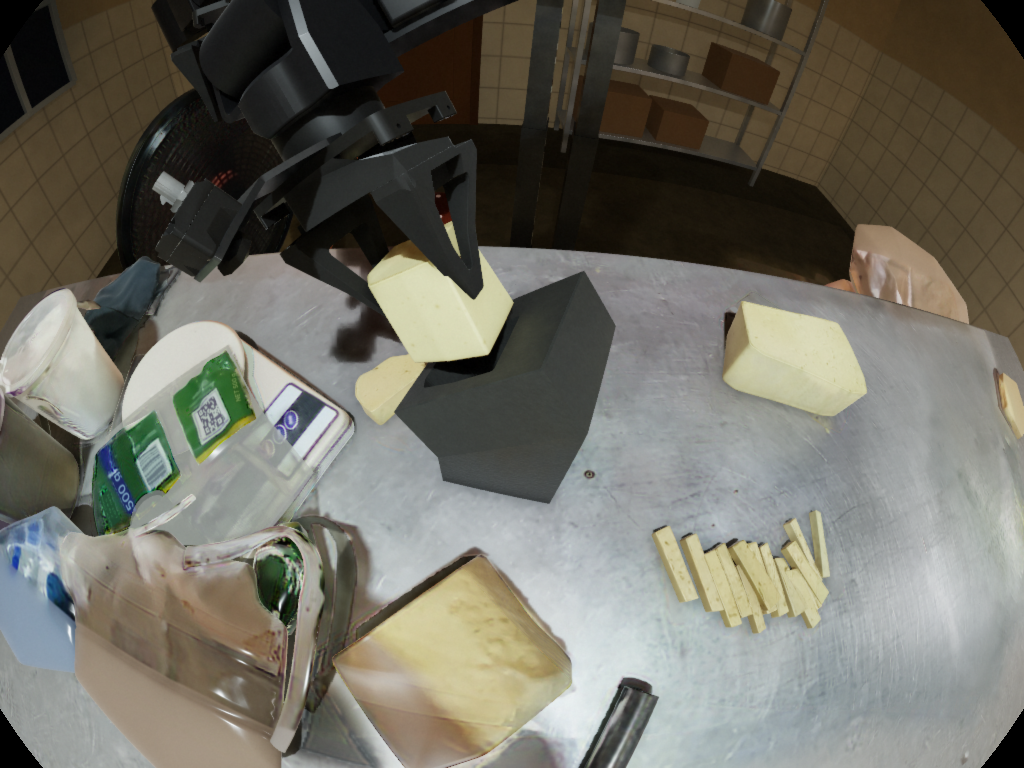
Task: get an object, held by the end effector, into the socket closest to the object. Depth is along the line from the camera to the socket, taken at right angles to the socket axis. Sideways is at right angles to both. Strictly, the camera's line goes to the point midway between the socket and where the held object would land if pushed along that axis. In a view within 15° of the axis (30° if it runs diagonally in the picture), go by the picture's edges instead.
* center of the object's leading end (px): (460, 336)
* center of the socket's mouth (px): (467, 355)
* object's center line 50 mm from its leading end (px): (417, 265)
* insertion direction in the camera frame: [0.54, 0.71, 0.45]
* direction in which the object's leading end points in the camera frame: [0.42, 0.72, 0.55]
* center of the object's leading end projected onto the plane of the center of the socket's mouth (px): (469, 348)
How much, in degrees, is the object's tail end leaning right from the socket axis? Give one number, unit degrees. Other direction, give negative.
+6
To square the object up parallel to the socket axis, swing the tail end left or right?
left
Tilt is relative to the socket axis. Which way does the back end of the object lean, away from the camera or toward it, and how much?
Toward the camera, 7 degrees.
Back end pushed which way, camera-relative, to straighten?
Away from the camera.
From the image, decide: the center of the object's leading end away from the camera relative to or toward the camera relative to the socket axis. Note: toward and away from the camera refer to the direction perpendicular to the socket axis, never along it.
away
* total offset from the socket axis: 8 mm
